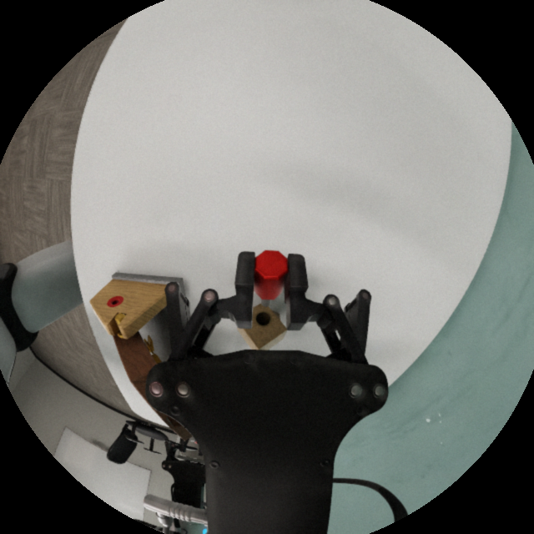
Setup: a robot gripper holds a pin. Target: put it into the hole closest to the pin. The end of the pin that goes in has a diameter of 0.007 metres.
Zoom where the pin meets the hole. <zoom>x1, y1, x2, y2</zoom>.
<zoom>200, 260, 300, 360</zoom>
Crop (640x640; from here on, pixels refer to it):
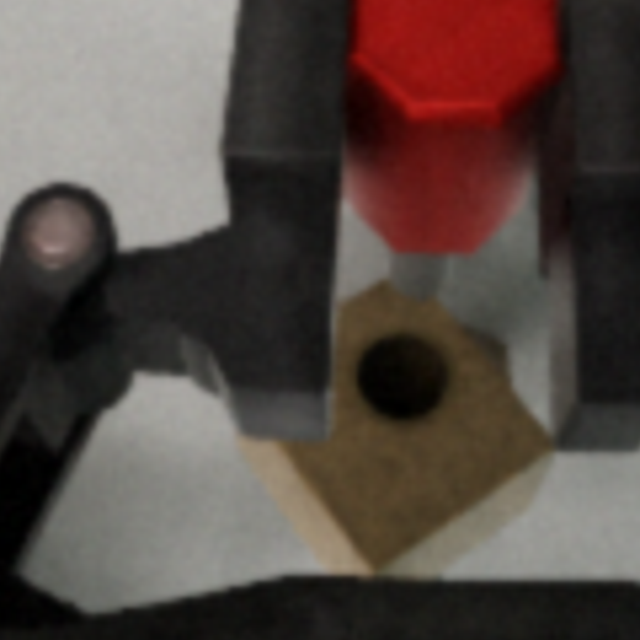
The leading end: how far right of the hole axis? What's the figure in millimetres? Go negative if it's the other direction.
0
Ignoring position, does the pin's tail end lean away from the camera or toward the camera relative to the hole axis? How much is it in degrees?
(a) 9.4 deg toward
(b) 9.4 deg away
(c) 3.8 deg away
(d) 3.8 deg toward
a
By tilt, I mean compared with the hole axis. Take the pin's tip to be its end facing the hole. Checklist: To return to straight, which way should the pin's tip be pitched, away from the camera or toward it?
The tip should be pitched 9.4° toward the camera.
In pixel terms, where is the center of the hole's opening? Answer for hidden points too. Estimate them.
(402, 376)
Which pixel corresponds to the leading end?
(417, 272)
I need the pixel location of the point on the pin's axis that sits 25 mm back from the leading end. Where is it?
(431, 184)
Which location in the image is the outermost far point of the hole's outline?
(409, 335)
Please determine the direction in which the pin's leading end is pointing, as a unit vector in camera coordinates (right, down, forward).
[-0.06, 0.49, 0.87]
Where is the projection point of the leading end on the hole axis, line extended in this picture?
(419, 273)
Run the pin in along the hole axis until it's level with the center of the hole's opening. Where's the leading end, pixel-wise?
(401, 375)
